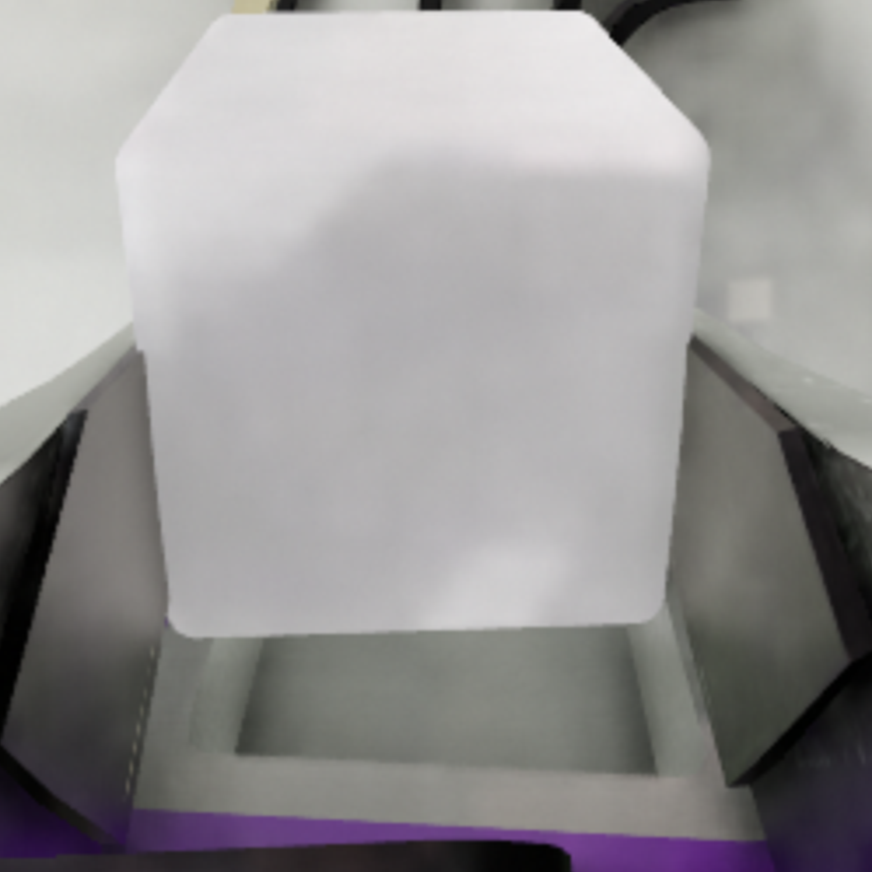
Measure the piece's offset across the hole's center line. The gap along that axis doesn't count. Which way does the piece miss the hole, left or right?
left
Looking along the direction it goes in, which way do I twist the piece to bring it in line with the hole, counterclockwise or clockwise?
Twist it 5° clockwise.
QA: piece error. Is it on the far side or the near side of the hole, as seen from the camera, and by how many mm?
Far side, 5.7 mm
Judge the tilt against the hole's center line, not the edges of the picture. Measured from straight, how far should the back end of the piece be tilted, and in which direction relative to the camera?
3°, away from the camera
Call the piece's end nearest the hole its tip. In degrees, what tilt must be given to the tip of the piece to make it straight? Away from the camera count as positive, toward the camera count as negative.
-3°
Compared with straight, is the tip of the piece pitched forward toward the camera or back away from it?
The tip is pitched back away from the camera.
